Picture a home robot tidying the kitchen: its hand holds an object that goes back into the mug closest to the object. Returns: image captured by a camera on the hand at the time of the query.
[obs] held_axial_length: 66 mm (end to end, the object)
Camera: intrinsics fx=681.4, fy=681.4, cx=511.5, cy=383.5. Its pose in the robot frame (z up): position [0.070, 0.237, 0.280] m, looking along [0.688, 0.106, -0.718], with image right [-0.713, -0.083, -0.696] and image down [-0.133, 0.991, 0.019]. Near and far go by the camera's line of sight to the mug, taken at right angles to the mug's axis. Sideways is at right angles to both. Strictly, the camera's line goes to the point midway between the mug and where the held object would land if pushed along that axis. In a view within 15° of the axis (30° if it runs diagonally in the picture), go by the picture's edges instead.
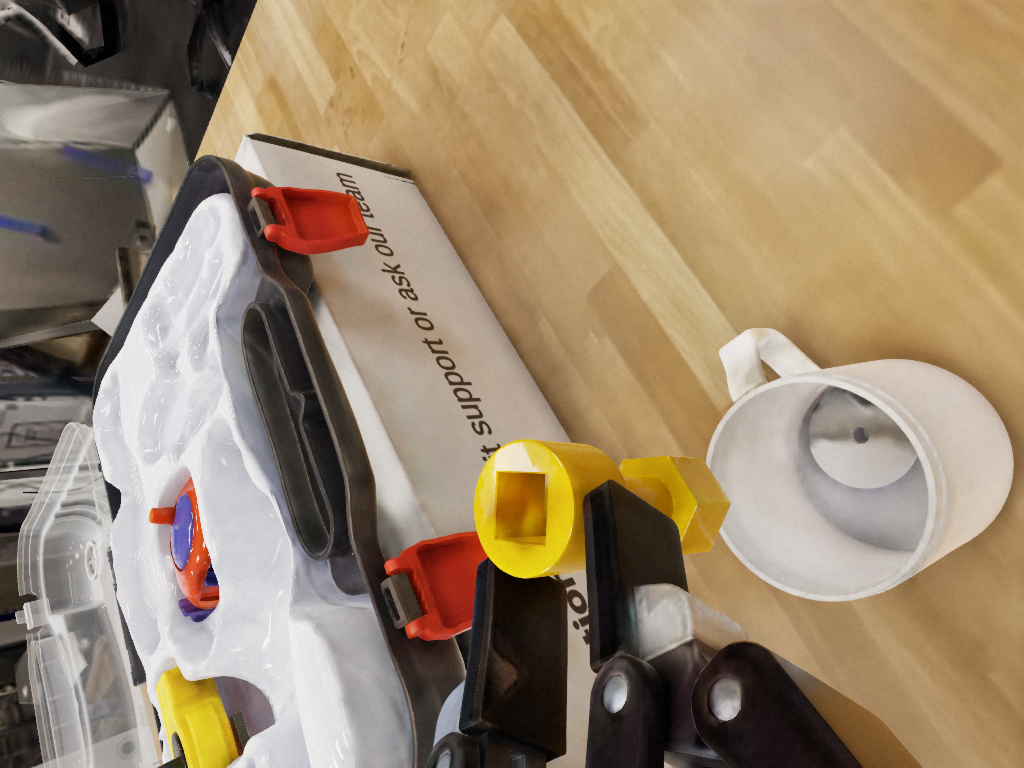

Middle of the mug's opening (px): x=807, y=487
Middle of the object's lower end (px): x=683, y=505
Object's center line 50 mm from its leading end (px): x=569, y=507
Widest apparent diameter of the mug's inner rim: 227 px
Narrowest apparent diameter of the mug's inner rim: 201 px
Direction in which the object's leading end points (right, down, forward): [0.69, 0.12, 0.71]
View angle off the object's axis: 30°
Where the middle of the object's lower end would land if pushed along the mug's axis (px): x=729, y=491
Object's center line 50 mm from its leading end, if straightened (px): x=568, y=537

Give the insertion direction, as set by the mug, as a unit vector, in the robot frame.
[0.00, 0.00, -1.00]

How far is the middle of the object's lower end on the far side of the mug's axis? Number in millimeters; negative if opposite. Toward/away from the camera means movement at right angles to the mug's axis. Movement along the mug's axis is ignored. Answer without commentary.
23.1

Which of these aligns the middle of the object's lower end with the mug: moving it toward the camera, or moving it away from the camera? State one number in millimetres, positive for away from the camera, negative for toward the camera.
-23.1

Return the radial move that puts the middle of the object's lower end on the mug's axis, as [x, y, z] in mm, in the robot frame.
[-22.7, -6.8, 0.0]

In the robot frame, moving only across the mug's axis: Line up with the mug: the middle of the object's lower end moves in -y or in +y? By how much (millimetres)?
-y, 6.8 mm

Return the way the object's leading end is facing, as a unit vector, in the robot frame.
[-0.02, 0.13, -0.99]

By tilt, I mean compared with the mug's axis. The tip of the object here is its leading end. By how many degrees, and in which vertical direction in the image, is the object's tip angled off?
7° down

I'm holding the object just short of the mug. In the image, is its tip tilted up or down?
Down

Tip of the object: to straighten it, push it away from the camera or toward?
Toward

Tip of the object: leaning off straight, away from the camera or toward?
Away

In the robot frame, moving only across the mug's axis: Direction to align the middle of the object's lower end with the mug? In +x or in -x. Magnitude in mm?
-x, 22.7 mm
